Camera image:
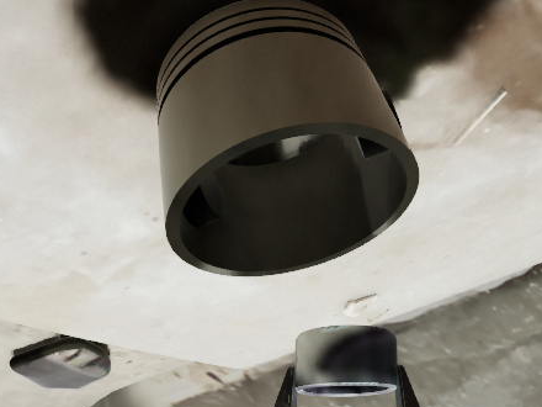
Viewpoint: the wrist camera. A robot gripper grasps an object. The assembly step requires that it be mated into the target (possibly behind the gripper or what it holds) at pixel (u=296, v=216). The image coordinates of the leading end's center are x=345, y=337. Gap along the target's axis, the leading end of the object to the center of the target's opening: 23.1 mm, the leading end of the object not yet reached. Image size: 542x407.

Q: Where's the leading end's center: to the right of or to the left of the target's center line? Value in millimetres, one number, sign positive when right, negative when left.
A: 3.3
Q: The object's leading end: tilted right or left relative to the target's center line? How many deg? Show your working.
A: Leading end at x=345, y=337
10 mm back along its center line: x=346, y=371
If it were straight, that would be at x=355, y=370
The difference has a component of 9.2 px left
At about 3.48 px/mm, that's 9.2 / 3.48 = 2.6 mm
Its rear end leans asin(2.6 / 10) = 15° that way, so its leading end points right
Answer: Right, 15°
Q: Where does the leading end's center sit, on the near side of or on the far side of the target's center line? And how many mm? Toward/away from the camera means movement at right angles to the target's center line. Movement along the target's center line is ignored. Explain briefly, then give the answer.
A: Leading end at x=345, y=337, target at x=296, y=216
Gap along the axis ≈ 23.1 mm
Pushed straight in, it lands at x=324, y=268
Its miss has a component of 57.2 px to the far side
Scale that way ≈ 1.65 px/mm
Offset = 57.2 / 1.65 = 34.7 mm
Answer: Far side, 34.7 mm
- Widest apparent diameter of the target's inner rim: 235 px
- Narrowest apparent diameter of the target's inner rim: 126 px
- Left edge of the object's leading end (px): x=295, y=339
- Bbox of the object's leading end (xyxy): [295, 324, 396, 348]
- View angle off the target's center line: 59°
